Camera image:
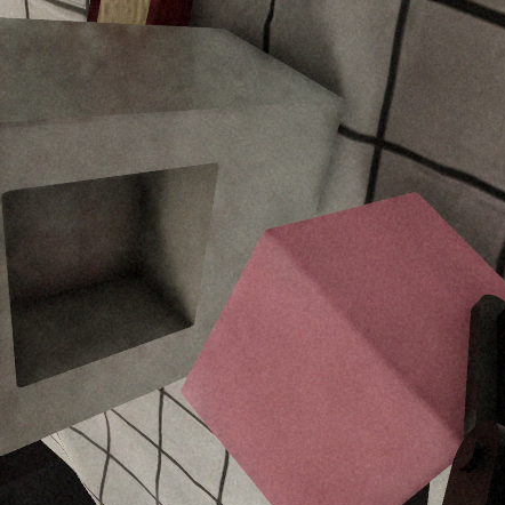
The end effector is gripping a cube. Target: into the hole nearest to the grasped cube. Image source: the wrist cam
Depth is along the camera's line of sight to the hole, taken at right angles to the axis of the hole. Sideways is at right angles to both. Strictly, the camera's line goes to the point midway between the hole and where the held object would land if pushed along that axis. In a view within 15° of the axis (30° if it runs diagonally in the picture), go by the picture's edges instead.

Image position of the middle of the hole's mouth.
(119, 273)
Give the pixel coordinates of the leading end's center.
(298, 288)
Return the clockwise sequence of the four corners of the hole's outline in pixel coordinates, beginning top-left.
(1, 191), (219, 161), (194, 325), (15, 389)
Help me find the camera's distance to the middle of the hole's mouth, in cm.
16.7 cm
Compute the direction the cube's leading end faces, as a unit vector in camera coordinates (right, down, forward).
[-0.65, -0.74, 0.17]
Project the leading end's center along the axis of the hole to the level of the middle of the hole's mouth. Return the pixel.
(185, 199)
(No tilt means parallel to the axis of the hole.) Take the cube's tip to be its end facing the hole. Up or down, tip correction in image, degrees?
Down 9°
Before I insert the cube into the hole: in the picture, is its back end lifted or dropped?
Dropped
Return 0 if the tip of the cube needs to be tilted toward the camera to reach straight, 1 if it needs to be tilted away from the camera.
1
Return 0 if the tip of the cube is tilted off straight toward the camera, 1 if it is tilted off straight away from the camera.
0
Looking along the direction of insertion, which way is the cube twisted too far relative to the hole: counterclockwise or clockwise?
clockwise
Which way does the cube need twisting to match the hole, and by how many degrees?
Counterclockwise, 2°
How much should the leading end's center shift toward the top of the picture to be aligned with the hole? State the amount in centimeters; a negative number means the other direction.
-2.45
